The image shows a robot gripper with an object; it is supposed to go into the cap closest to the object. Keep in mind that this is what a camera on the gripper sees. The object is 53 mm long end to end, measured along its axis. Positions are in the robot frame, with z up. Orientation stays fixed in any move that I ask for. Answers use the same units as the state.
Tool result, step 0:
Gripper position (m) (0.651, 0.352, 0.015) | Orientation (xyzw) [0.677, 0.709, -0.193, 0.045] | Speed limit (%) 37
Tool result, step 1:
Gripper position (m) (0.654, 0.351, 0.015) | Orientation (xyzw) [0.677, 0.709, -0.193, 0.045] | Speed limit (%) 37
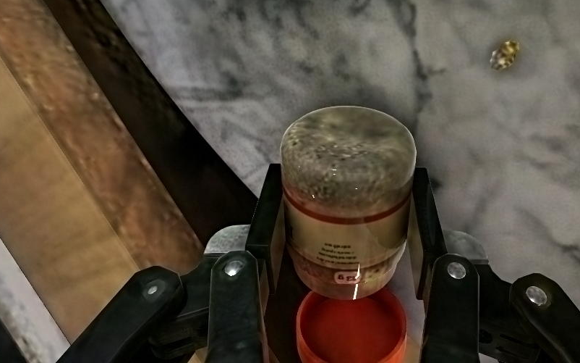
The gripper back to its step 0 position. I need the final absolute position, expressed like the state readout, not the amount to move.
(0.651, 0.352, 0.015)

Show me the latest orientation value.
[0.677, 0.709, -0.193, 0.045]
